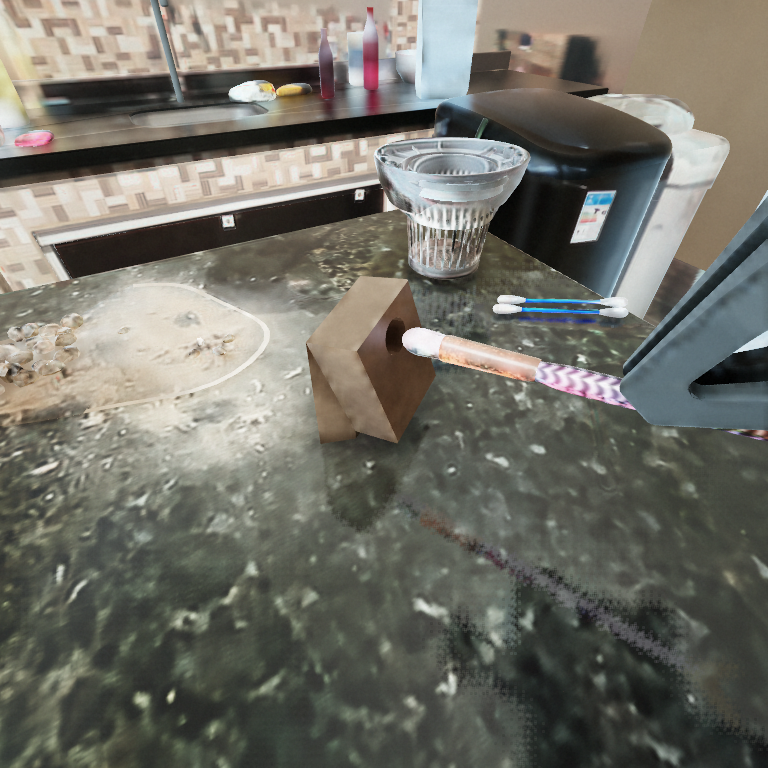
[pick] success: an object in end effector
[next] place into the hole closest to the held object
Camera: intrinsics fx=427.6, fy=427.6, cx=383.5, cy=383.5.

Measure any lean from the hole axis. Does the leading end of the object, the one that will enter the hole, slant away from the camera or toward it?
toward

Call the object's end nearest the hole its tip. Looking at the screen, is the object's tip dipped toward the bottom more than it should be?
No

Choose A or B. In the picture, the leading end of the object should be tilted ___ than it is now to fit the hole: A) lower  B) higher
A
